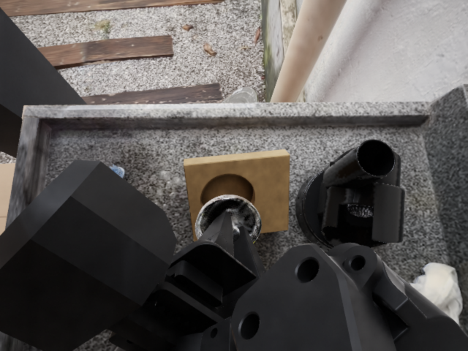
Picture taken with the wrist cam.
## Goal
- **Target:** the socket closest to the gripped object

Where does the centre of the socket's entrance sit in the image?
[228, 199]
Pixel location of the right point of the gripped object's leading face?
[257, 214]
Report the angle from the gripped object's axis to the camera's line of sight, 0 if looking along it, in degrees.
33°
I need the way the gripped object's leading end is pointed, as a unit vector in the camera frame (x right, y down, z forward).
[-0.13, -0.39, 0.91]
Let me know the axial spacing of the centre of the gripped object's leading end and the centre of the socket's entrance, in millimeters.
44.8 mm
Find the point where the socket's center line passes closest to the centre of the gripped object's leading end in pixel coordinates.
[235, 228]
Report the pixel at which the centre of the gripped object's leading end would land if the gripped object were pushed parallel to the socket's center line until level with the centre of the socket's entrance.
[221, 193]
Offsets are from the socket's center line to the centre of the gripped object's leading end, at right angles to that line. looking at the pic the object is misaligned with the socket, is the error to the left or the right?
to the left
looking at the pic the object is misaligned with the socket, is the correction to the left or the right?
to the right
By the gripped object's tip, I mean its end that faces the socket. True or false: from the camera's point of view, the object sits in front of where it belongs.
True
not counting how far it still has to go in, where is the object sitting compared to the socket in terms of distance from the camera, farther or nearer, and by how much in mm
nearer, 6.9 mm
